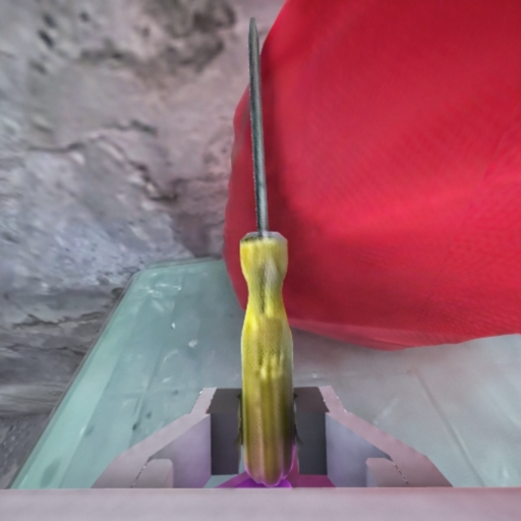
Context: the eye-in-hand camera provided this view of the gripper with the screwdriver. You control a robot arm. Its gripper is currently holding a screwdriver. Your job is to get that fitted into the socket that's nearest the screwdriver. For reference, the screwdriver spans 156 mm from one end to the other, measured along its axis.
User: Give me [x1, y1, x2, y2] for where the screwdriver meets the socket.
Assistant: [90, 240, 360, 510]
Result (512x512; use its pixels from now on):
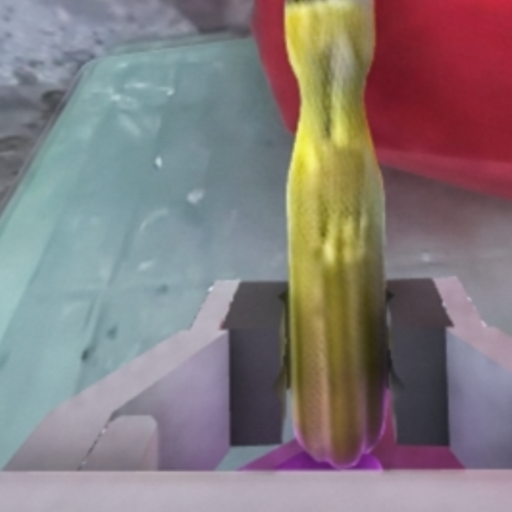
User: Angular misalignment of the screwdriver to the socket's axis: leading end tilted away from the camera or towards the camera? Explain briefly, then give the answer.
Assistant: If it were straight, the screwdriver would be seen about 67° from end-on
It's seen about 46° from end-on
Its tail end leans 67 - 46 = 21° towards the camera, so its leading end points away from the camera
Answer: away
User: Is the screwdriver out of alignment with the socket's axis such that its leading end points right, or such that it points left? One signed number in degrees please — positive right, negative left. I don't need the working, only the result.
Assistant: -4
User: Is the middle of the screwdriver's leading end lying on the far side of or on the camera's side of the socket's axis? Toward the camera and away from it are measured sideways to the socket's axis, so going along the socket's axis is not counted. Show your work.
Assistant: Leading end at (338, 433), socket at (321, 483)
Gap along the axis ≈ 3.7 mm
Pushed straight in, it lands at (341, 458)
Its miss has a component of 20.8 px away from the camera
Scale that way ≈ 3.44 px/mm
Offset = 20.8 / 3.44 = 6.0 mm
Answer: far side
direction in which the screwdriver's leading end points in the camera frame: [0.03, 1.00, 0.01]
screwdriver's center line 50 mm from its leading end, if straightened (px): (310, 157)
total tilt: 22°
